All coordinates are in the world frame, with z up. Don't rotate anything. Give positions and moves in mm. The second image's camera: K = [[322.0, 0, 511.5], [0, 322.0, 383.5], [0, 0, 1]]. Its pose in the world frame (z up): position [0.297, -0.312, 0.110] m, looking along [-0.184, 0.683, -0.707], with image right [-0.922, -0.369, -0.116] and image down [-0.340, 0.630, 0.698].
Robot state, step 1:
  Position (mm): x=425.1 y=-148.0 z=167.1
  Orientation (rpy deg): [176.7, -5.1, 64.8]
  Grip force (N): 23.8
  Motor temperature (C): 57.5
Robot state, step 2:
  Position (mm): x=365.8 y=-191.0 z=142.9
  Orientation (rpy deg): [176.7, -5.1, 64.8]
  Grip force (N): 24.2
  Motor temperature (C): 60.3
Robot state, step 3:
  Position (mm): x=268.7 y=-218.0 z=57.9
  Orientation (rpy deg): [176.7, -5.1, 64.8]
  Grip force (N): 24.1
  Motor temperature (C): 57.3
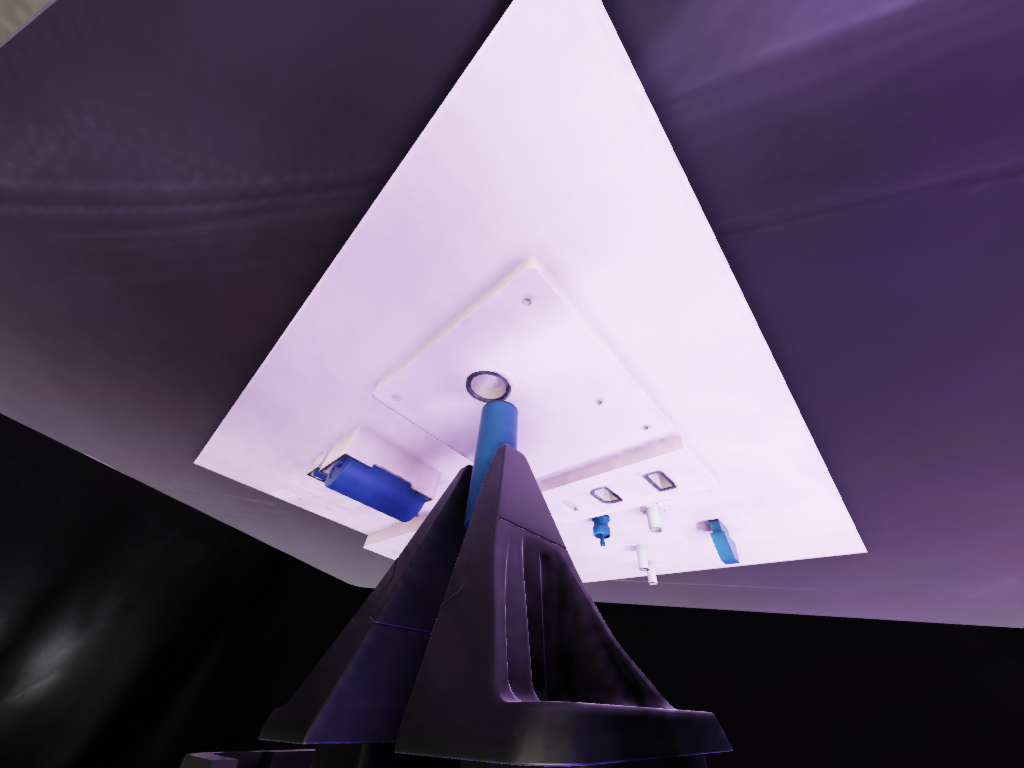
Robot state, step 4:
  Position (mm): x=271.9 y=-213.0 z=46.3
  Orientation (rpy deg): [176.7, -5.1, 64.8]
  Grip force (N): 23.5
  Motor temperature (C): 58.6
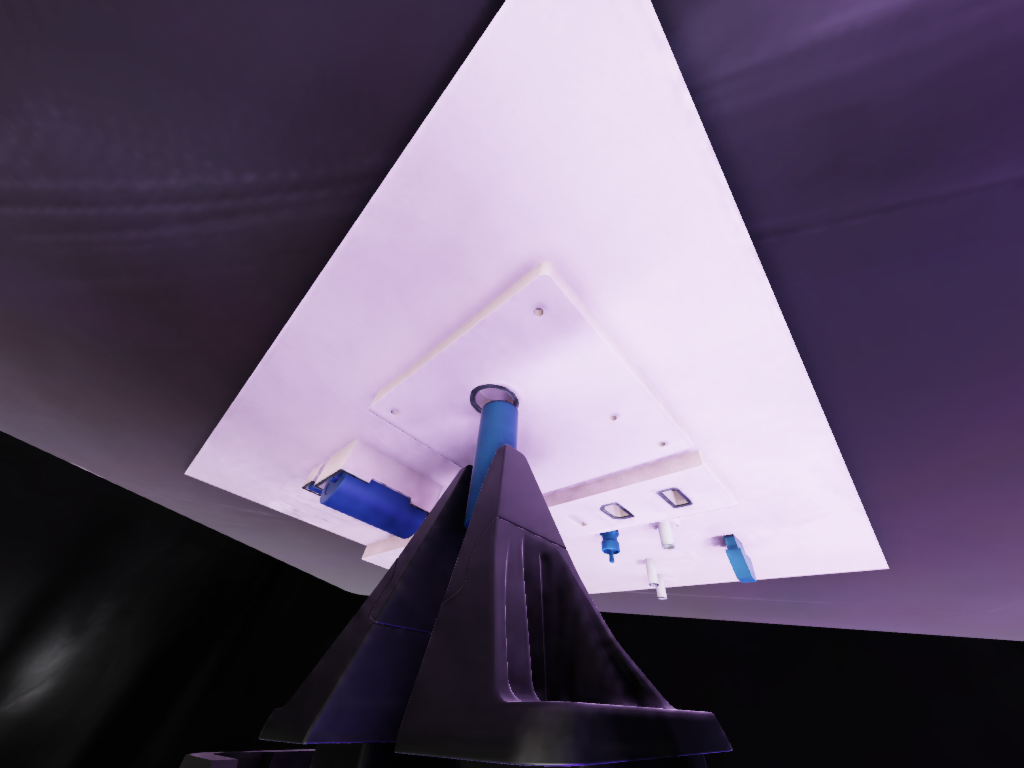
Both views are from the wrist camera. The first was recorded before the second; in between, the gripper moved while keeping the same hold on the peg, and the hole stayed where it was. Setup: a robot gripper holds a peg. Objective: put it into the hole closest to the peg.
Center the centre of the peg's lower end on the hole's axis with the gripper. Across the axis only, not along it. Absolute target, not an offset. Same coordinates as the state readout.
x=275.3 y=-212.2 z=46.3

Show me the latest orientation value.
[176.7, -5.1, 64.8]
